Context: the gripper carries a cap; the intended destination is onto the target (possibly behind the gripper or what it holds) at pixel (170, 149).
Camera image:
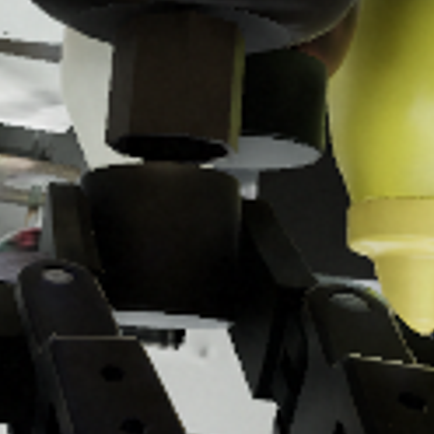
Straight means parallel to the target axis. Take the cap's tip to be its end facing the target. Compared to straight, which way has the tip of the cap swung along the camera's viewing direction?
Away from the camera

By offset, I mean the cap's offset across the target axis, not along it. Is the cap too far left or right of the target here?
left
